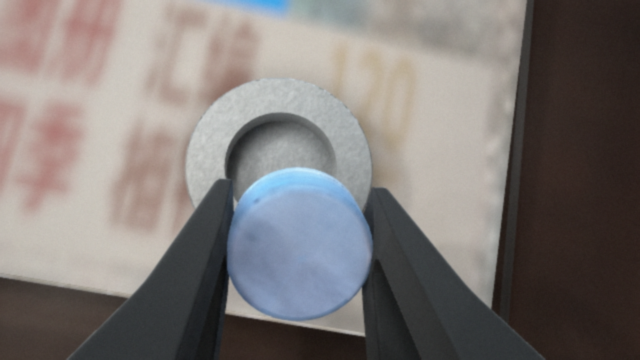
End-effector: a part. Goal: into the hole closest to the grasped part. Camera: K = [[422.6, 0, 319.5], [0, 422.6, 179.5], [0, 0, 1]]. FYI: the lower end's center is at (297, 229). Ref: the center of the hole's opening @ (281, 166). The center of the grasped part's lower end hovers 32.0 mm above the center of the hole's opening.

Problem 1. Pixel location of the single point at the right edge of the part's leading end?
(360, 230)
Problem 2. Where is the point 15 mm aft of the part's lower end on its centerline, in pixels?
(300, 256)
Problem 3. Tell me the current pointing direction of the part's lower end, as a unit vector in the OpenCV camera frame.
[-0.10, -0.26, 0.96]
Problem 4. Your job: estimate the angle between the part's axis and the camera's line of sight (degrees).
22°
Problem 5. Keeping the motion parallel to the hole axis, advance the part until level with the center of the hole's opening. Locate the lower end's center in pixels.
(288, 234)
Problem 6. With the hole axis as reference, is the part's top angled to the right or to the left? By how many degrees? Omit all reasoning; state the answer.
Left, 1°
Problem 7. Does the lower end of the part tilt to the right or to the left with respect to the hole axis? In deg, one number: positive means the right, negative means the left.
1
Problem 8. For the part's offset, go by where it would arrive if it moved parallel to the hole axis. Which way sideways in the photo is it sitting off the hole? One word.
right
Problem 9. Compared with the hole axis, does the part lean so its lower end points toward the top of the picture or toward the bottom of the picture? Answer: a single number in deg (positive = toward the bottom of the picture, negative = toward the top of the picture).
-24
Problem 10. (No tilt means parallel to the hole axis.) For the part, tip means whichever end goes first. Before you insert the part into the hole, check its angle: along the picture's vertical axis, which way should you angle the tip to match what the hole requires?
Down
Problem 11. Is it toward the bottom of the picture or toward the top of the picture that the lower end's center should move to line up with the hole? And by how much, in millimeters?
Up, 21.5 mm
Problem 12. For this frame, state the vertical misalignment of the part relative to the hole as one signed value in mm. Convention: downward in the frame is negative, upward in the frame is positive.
-21.5 mm
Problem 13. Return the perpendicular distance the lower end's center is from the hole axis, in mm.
21.7 mm
